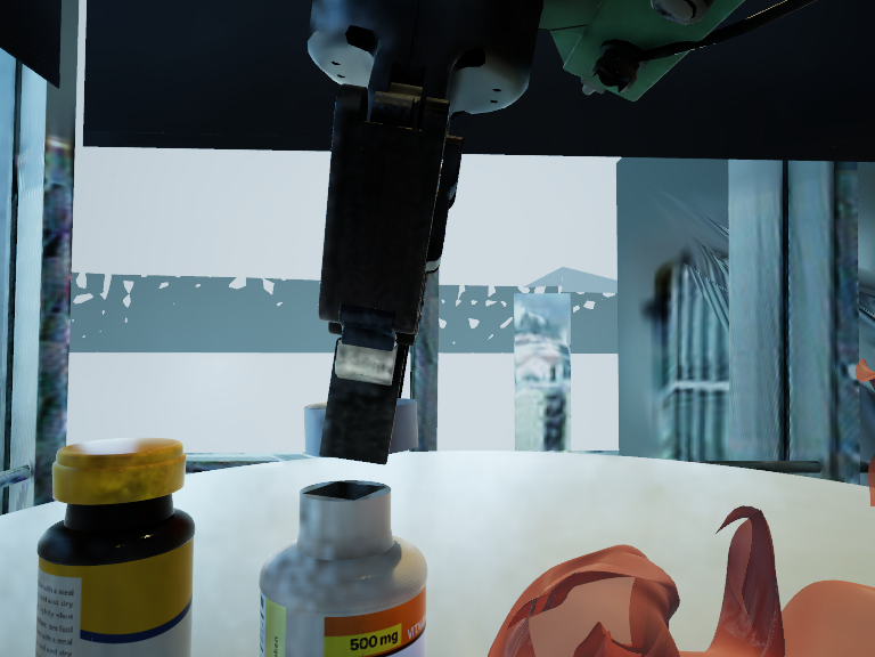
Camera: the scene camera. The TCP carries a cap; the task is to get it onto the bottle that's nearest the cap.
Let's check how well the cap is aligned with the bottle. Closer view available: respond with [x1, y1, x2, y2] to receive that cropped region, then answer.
[230, 410, 440, 620]
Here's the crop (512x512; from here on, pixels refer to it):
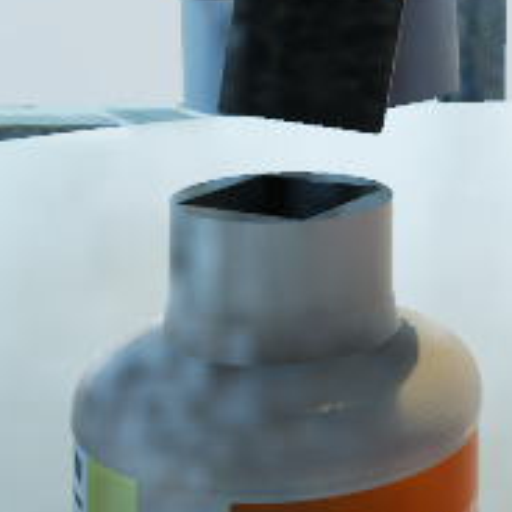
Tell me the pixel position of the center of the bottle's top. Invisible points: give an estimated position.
(282, 195)
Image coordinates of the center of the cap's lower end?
(323, 92)
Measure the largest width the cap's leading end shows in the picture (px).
276 px
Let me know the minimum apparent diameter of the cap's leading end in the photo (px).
43 px
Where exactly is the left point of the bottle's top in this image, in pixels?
(168, 198)
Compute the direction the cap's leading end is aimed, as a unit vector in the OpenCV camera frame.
[0.05, 1.00, -0.04]
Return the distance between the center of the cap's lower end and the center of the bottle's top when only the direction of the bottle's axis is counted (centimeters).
1.36 cm
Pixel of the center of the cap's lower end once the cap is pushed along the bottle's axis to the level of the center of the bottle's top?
(322, 186)
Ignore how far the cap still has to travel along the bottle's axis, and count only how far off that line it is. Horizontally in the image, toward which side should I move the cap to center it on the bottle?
The left.
